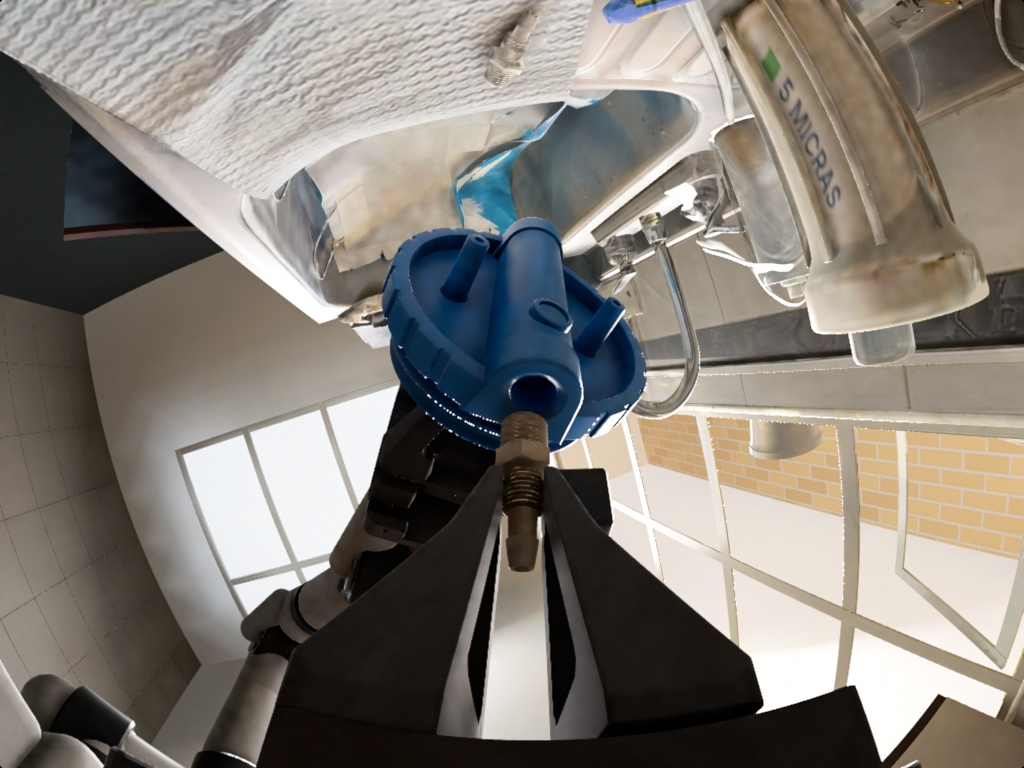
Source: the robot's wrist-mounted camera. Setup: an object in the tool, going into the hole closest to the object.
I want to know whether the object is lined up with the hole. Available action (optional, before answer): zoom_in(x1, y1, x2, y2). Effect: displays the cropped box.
zoom_in(350, 310, 640, 600)
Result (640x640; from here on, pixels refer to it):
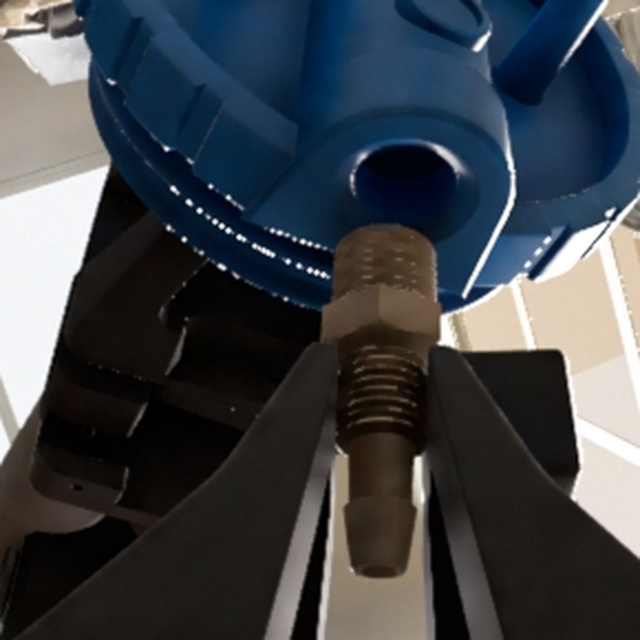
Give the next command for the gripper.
Tilt the object's tail end 3 degrees toward the camera, pivoting on its leading end. Shift the object 2.5 mm right and 9.1 mm toward the camera. Then push it straight in.
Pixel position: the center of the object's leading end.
[385, 253]
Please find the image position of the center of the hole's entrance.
[404, 195]
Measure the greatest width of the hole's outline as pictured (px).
135 px
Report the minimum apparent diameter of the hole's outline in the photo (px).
98 px
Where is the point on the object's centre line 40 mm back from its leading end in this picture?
[379, 534]
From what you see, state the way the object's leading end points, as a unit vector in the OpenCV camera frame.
[0.03, -0.70, 0.71]
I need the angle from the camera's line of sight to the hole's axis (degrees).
43 degrees
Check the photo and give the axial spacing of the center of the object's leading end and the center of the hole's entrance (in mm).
1.7 mm
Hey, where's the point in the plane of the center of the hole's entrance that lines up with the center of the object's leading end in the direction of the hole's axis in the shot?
[385, 244]
